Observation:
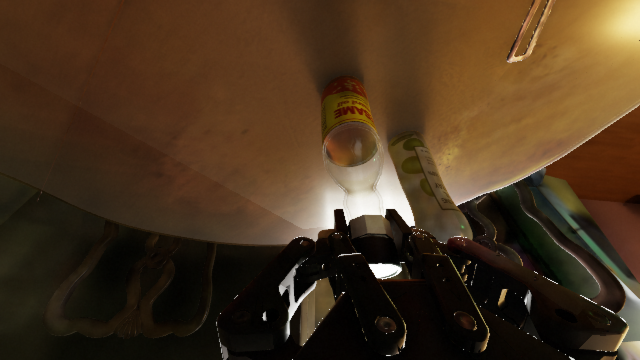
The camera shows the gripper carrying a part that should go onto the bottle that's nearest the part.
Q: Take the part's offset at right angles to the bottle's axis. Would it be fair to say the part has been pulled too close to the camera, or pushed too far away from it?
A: pushed

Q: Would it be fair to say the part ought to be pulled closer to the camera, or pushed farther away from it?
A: pulled

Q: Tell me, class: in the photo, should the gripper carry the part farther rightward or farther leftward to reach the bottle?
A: It should carry it farther rightward.

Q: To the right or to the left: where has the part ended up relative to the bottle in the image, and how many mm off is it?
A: To the left, 1.9 mm
